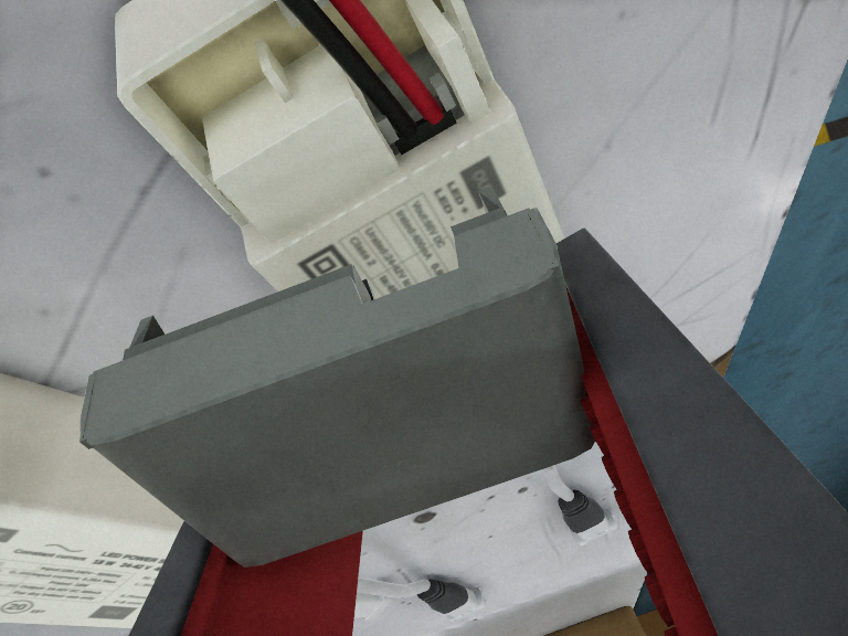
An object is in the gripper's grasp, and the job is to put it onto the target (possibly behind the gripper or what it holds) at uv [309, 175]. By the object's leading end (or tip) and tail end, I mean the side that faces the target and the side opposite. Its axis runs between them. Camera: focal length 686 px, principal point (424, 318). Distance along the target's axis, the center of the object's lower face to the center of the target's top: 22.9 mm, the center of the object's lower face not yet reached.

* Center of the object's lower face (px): (353, 323)
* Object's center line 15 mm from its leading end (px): (373, 438)
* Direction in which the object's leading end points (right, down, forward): [-0.19, -0.69, 0.70]
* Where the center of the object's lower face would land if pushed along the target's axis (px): (311, 192)

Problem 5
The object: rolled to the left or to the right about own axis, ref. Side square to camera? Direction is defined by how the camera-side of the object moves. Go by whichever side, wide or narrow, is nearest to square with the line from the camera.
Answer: Left

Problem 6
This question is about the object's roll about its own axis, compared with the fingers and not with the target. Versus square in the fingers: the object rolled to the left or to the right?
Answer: Right

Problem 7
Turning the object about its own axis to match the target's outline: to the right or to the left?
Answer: Left

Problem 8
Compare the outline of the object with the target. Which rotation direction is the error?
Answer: Clockwise

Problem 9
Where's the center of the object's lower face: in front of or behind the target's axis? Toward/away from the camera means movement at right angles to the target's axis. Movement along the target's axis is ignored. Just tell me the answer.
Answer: Behind

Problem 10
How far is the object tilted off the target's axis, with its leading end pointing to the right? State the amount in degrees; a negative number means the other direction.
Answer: +6

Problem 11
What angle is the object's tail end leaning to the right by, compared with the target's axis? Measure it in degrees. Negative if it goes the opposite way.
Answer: -6

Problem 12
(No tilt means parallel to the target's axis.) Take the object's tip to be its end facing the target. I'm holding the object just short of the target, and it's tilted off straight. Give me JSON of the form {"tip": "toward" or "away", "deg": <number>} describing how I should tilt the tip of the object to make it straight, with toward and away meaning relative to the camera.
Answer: {"tip": "toward", "deg": 5}
